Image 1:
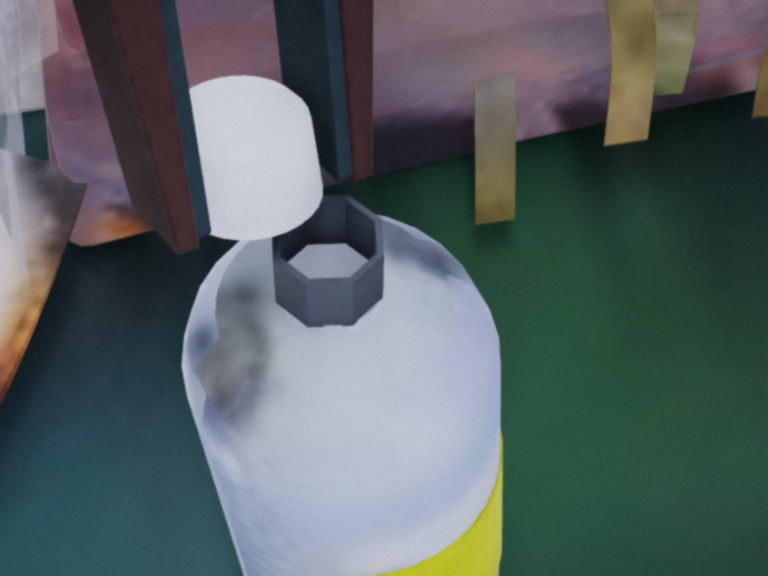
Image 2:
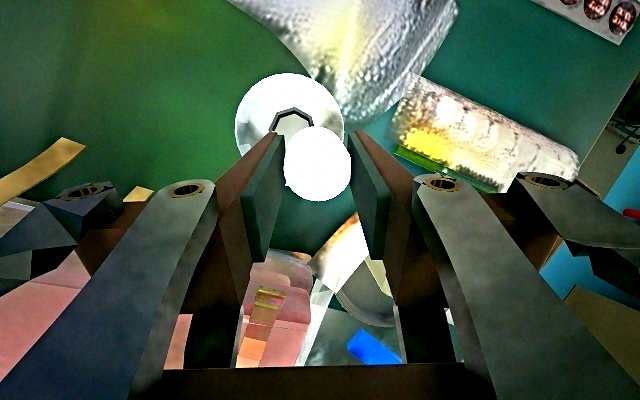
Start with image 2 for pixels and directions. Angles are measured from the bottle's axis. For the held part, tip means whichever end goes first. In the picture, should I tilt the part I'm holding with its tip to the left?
Yes
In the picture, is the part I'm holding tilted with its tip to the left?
No
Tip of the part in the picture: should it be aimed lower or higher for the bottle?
lower
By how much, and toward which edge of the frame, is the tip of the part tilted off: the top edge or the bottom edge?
12° toward the top edge
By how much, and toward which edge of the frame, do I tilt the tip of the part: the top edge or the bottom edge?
12° toward the bottom edge
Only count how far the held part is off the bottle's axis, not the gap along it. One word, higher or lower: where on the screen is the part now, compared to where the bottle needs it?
lower
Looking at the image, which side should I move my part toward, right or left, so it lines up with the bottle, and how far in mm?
Left, 10.5 mm
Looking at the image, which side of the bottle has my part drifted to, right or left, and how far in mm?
Right, 10.5 mm
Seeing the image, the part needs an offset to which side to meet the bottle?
The left
